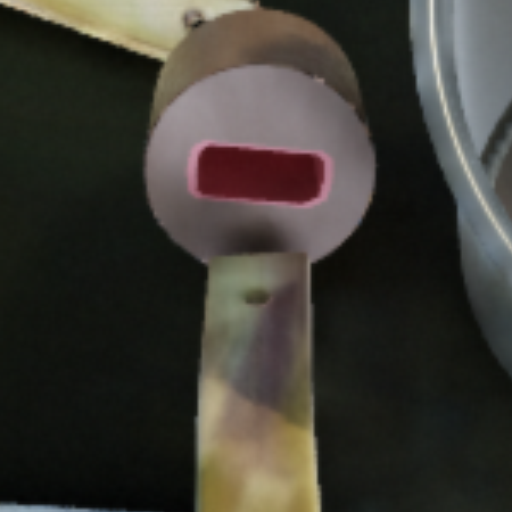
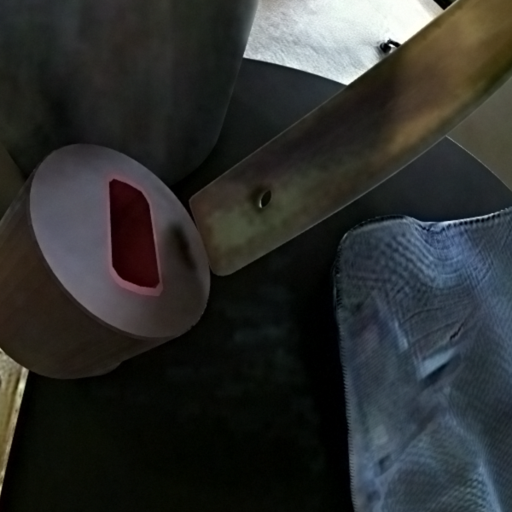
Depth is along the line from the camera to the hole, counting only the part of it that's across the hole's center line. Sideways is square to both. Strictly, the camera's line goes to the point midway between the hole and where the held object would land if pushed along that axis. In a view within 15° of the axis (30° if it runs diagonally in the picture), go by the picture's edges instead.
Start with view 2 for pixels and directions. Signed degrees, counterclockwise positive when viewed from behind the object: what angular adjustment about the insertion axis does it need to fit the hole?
-9.8

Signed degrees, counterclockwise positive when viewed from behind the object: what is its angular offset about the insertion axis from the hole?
+9.8

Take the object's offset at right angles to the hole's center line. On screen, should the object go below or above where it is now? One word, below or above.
above

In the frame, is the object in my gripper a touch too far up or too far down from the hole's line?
down

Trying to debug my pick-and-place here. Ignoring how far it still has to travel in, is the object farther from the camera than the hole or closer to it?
Farther
